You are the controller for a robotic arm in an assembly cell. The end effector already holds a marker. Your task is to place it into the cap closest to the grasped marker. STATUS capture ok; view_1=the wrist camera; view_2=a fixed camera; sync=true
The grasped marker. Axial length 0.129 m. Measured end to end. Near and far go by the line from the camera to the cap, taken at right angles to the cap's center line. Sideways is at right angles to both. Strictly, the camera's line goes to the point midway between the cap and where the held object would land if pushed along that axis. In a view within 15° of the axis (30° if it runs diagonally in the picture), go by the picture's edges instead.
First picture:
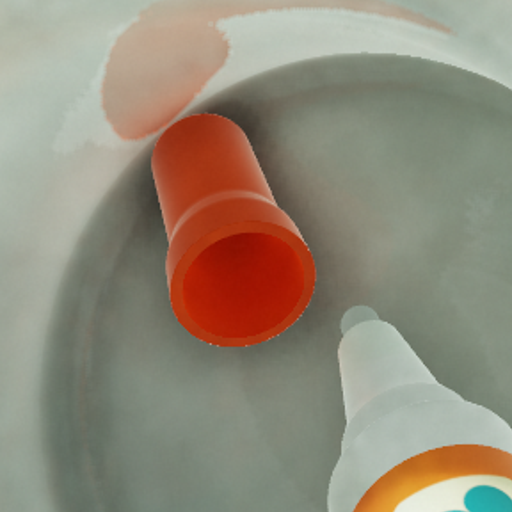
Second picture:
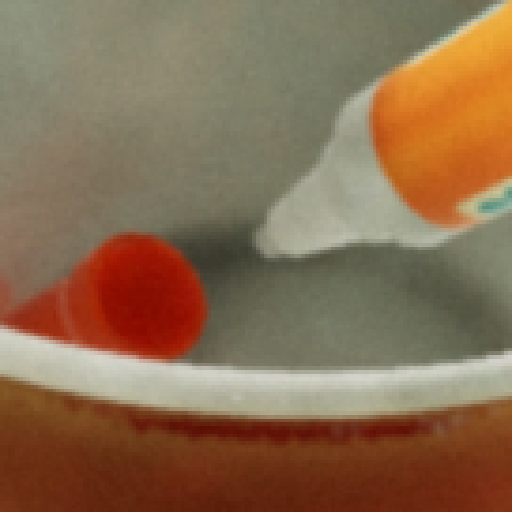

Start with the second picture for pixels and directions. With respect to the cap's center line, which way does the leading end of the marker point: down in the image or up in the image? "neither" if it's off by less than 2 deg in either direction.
down
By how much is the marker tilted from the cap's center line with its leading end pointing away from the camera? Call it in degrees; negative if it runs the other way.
+1
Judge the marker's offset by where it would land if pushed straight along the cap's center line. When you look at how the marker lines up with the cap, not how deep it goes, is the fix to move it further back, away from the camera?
No
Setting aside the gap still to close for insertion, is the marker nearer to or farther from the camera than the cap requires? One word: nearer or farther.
farther
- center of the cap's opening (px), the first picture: (243, 285)
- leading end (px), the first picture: (357, 317)
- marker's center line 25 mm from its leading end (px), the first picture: (427, 486)
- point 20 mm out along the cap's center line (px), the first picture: (285, 408)
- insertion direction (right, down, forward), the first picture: [-0.26, -0.40, 0.88]
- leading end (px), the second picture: (264, 244)
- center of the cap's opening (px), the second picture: (148, 297)
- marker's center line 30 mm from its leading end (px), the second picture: (434, 150)
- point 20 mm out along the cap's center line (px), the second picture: (249, 250)
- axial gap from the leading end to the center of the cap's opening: 11.7 mm
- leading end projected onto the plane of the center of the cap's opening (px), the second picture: (207, 270)
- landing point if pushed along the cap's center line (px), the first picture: (328, 252)
